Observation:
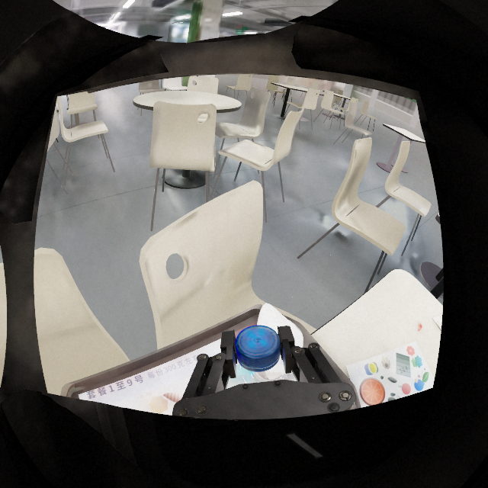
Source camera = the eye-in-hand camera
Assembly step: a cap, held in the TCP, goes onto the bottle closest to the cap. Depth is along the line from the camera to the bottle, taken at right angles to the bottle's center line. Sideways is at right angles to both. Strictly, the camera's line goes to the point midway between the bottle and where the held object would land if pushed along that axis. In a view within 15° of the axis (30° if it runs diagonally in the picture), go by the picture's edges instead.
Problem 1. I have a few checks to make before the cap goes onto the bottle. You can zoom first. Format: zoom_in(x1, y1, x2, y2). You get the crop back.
zoom_in(200, 300, 320, 420)
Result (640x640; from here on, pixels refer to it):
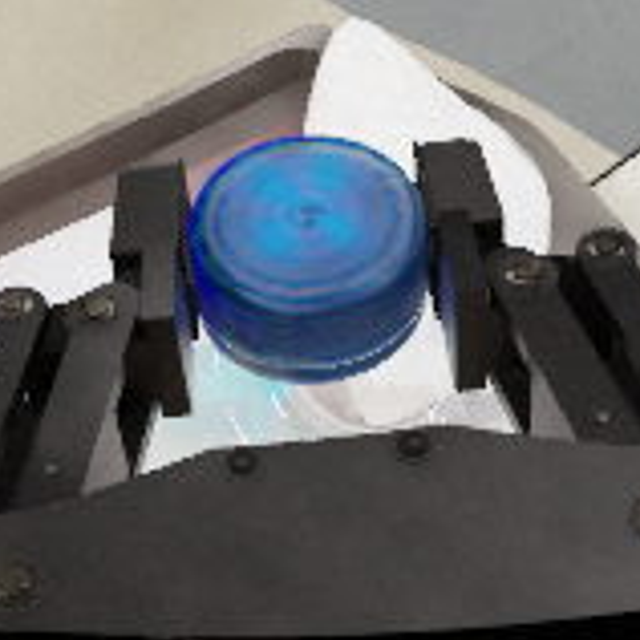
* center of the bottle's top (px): (402, 316)
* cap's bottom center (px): (311, 292)
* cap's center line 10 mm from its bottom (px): (308, 248)
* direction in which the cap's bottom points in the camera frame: [0.08, 0.88, 0.47]
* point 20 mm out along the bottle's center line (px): (441, 264)
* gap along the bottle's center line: 13.8 mm
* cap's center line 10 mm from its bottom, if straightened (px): (327, 264)
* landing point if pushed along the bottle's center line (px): (291, 326)

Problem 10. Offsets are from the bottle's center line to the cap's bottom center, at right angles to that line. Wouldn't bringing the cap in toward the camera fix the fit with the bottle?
No

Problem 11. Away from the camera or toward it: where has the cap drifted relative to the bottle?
Toward it

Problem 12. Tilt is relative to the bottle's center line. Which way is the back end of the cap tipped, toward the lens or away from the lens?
Away from the lens

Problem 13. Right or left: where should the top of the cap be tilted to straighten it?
right

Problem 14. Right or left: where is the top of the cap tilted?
left
